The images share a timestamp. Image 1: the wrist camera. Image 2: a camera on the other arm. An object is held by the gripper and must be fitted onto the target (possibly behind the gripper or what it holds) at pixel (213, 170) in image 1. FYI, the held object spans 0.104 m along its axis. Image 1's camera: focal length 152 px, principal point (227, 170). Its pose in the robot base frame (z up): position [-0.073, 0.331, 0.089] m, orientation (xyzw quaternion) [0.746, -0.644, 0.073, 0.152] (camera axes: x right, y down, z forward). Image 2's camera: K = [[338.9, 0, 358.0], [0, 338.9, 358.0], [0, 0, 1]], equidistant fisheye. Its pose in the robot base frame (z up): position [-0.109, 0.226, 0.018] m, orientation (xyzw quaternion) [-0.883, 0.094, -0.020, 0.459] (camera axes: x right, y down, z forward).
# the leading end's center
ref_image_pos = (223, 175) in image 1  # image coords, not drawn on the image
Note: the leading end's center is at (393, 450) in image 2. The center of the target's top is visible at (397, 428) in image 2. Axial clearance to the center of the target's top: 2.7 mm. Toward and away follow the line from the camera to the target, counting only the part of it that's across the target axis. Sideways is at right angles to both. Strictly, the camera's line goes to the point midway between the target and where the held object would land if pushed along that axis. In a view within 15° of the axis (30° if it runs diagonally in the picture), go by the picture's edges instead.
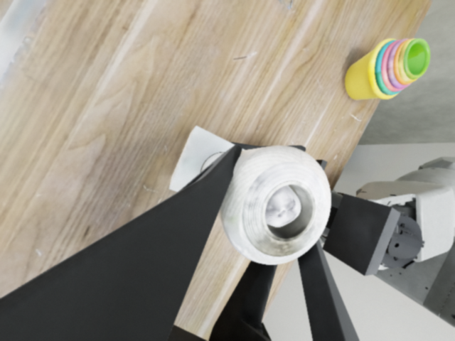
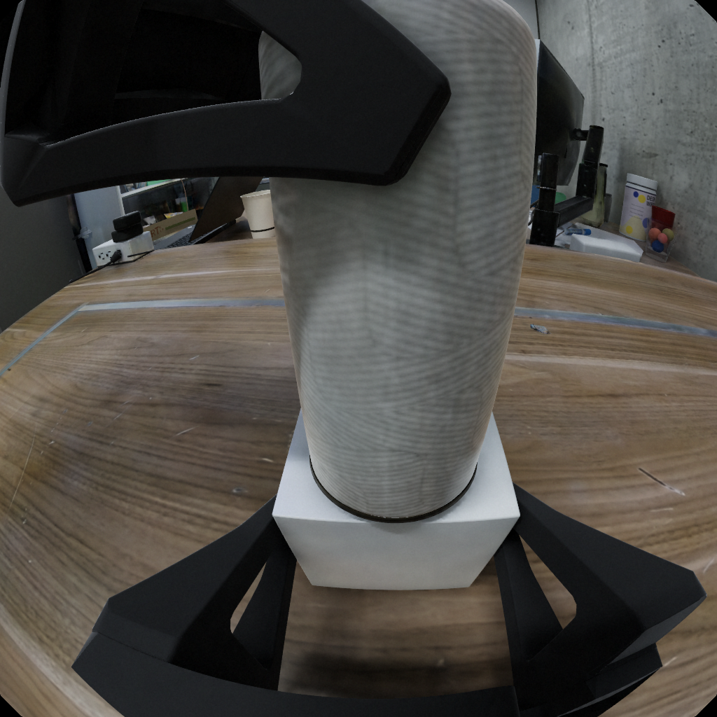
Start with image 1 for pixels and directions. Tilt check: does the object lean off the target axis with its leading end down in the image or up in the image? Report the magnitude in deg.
0°
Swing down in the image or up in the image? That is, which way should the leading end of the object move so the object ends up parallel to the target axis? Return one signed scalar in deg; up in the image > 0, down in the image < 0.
0
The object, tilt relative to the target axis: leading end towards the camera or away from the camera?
Away
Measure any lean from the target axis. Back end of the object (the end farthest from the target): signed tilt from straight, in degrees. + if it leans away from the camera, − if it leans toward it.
-4°
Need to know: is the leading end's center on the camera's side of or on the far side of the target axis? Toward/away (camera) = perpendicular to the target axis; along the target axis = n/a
Far side
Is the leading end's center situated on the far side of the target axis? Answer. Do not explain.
Yes
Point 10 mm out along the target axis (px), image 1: (215, 171)
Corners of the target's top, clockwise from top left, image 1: (195, 124), (252, 153), (228, 209), (168, 189)
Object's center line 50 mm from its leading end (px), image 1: (240, 184)
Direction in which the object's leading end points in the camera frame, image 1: [-0.26, -0.10, 0.96]
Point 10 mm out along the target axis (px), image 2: (397, 405)
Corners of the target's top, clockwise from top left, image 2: (312, 365), (478, 365), (522, 516), (270, 515)
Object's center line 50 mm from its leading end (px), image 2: (400, 278)
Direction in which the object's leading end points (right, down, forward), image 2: [0.03, 0.85, 0.53]
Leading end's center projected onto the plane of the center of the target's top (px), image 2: (393, 456)
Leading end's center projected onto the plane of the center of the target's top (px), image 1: (222, 175)
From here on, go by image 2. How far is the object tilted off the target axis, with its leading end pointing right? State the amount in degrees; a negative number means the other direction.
-1
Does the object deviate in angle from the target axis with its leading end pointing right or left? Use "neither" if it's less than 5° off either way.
neither
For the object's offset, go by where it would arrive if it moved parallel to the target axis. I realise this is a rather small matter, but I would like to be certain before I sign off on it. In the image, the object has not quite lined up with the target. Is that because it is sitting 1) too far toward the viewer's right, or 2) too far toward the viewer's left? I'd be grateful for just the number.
2
